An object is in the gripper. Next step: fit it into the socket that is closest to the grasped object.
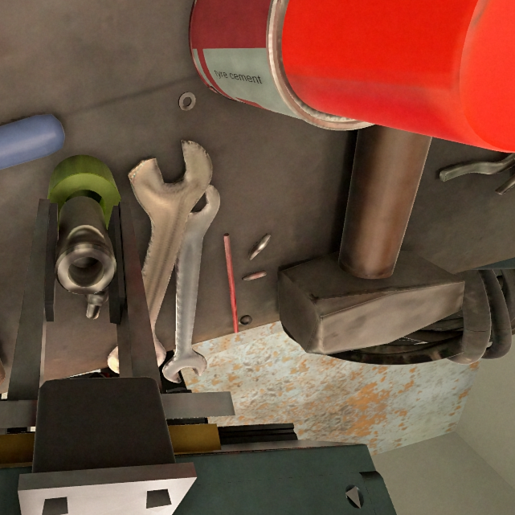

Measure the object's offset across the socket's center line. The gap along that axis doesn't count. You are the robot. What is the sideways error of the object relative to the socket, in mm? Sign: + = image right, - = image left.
-2 mm
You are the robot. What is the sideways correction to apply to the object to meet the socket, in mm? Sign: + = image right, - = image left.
+2 mm
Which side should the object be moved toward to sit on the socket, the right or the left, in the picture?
right
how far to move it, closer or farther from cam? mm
farther, 3 mm
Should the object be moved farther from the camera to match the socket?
Yes
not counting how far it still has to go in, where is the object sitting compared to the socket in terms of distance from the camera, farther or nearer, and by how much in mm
nearer, 3 mm
